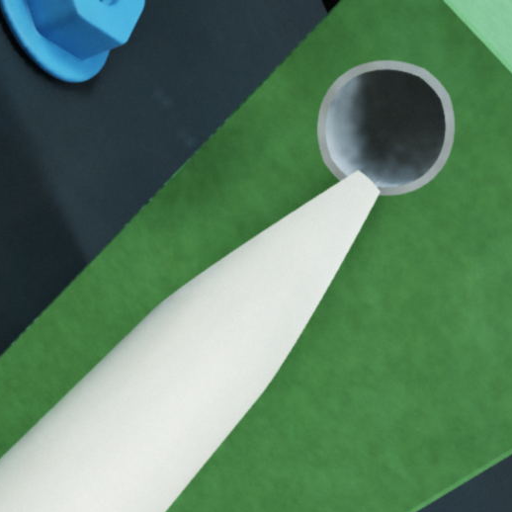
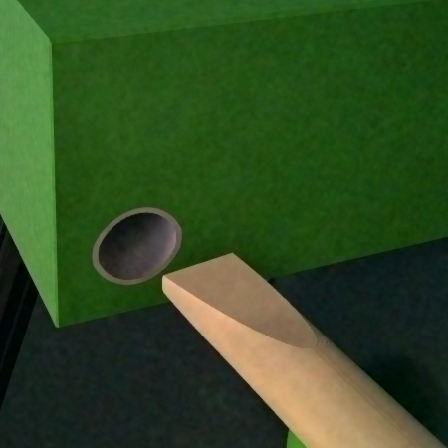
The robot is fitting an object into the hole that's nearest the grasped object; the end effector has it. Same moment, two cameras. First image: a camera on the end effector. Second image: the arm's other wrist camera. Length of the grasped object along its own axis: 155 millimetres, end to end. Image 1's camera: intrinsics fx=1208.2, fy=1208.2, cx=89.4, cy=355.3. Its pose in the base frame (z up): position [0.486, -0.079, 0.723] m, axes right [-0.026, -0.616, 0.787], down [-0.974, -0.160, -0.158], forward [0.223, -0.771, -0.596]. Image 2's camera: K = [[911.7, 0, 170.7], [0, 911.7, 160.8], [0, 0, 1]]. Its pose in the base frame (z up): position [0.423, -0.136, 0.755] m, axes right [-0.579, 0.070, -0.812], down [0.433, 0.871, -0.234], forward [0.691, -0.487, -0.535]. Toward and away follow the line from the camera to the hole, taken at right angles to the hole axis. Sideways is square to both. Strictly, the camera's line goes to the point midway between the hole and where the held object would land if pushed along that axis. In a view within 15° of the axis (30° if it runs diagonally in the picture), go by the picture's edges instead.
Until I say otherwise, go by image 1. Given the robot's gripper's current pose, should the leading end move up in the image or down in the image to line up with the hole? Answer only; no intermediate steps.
up
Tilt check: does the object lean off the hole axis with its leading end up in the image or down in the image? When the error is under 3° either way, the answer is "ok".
up
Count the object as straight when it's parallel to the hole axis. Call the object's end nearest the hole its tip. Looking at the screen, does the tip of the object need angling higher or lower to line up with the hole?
Lower
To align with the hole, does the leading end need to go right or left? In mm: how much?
0.8 mm right
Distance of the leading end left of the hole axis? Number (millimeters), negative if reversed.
0.8
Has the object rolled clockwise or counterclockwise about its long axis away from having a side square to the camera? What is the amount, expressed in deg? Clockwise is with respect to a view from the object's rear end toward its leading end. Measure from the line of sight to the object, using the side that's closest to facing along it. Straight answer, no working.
3.5° clockwise
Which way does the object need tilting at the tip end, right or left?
Left
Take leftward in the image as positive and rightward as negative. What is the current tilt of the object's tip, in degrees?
-2.9°
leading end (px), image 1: (332, 215)
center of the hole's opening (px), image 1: (384, 129)
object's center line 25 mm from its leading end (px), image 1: (226, 331)
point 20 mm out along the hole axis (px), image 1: (323, 189)
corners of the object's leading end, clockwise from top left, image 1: (284, 238), (359, 166), (384, 189), (307, 261)
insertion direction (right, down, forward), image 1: [0.48, -0.44, 0.76]
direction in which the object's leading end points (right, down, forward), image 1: [0.53, -0.50, 0.68]
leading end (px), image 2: (196, 270)
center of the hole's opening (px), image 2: (137, 246)
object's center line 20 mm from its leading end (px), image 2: (268, 341)
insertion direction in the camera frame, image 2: [-0.40, -0.45, 0.80]
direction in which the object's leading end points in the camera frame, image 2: [-0.49, -0.42, 0.76]
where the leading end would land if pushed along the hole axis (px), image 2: (164, 227)
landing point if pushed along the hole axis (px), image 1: (371, 174)
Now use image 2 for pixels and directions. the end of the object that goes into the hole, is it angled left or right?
left
